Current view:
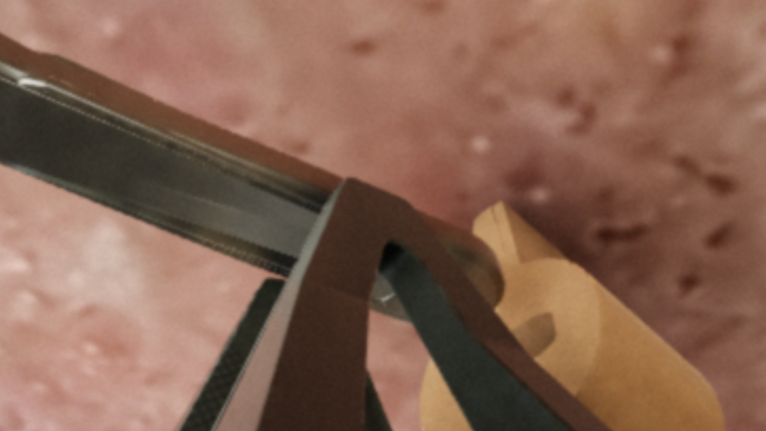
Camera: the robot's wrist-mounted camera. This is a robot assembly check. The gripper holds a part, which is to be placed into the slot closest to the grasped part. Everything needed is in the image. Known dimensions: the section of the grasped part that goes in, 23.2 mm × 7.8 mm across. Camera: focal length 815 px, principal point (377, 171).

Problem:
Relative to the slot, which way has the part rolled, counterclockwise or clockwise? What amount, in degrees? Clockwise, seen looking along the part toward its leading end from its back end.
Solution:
Clockwise, 1 deg

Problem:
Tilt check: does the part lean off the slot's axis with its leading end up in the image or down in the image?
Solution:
Up

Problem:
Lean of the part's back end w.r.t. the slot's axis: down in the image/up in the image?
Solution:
Down

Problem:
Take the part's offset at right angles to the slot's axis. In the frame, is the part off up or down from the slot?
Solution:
up

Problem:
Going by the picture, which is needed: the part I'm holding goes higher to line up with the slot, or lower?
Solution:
lower
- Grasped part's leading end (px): (493, 300)
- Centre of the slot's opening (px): (503, 355)
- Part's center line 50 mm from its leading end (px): (270, 210)
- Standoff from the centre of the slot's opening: 9 mm
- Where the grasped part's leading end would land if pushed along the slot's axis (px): (521, 324)
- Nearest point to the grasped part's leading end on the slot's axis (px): (474, 333)
